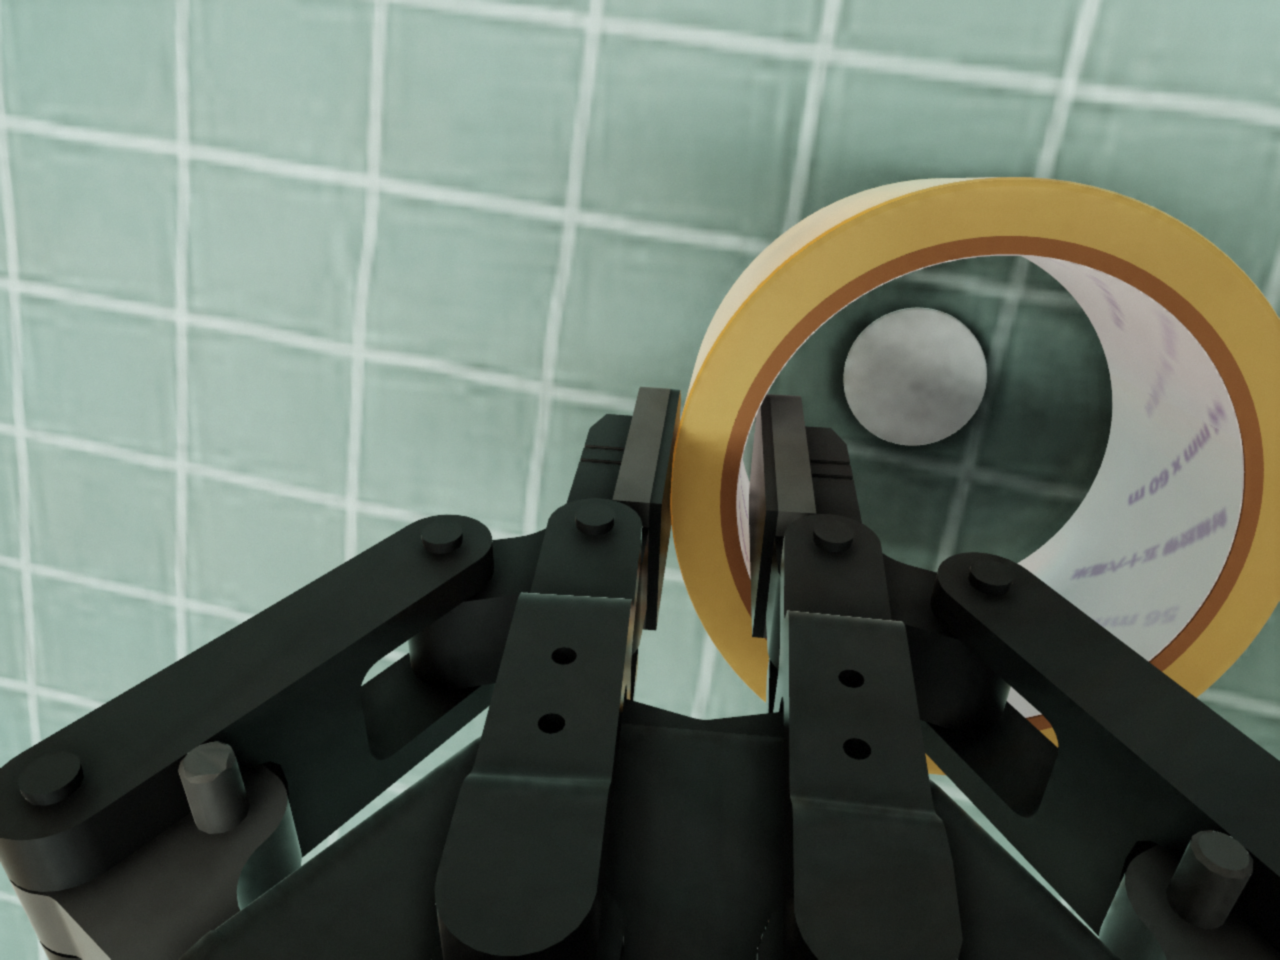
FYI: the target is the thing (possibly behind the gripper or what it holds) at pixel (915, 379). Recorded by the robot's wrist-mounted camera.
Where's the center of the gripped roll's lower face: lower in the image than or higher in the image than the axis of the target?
Lower
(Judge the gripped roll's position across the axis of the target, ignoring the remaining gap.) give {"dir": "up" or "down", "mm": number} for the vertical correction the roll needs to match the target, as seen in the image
{"dir": "up", "mm": 7.8}
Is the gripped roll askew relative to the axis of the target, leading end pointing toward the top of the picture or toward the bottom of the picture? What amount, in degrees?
0°
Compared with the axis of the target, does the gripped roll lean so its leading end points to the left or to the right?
Left
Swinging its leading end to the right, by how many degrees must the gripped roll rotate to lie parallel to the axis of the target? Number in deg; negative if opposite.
+6
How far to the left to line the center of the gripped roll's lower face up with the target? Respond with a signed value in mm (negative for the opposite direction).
+1.5
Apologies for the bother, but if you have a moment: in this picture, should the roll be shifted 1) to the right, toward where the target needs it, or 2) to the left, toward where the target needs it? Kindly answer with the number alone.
2
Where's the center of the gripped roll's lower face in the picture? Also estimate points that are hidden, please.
(921, 422)
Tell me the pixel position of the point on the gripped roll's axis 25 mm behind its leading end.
(945, 454)
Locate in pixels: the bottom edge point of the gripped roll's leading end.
(903, 635)
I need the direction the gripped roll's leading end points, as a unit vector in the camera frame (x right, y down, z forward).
[0.10, -0.29, 0.95]
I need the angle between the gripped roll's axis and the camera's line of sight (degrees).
17
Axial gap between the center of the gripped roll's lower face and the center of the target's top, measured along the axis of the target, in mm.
Unclear when looking along the axis: roughly 0 to 9 mm. A side view would settle it.
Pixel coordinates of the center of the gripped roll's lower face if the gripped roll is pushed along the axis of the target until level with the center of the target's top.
(919, 417)
